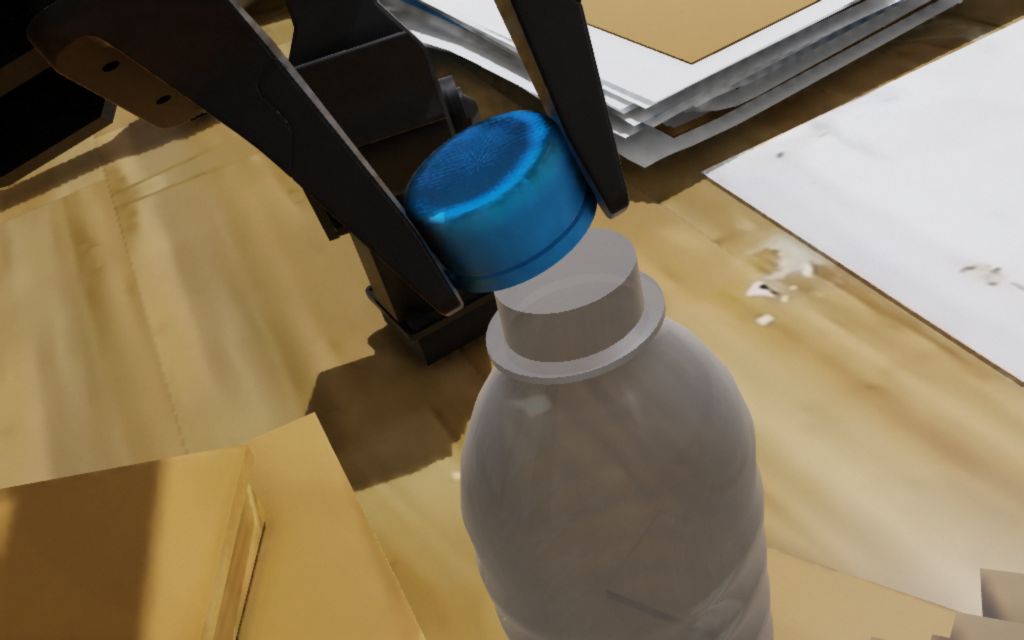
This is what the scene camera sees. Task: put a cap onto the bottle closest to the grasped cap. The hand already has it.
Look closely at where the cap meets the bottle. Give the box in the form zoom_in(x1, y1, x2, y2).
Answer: zoom_in(340, 40, 710, 410)
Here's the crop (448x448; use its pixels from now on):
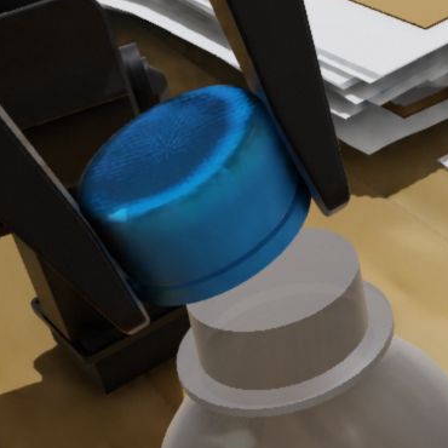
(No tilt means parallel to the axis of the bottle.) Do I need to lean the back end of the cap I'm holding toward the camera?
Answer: No.
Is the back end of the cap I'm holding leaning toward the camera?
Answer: Yes.
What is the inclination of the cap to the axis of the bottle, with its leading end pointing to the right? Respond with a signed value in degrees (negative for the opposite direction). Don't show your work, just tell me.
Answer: 12.1
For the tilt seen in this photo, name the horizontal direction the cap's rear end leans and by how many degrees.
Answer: Left, 12.1°
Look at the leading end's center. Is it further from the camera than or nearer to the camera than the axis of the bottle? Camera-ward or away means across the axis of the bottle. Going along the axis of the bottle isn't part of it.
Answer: further
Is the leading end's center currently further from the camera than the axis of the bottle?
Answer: yes
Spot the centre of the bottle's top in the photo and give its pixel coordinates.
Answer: [270, 276]
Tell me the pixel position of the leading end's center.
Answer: [214, 230]
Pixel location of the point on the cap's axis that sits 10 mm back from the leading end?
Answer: [184, 181]
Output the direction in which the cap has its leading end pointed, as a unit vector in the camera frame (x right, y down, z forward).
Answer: [0.45, 0.68, 0.58]
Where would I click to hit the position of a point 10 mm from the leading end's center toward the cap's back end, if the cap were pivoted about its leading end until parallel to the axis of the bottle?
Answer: [197, 174]
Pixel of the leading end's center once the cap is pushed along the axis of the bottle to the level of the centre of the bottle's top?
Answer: [221, 253]
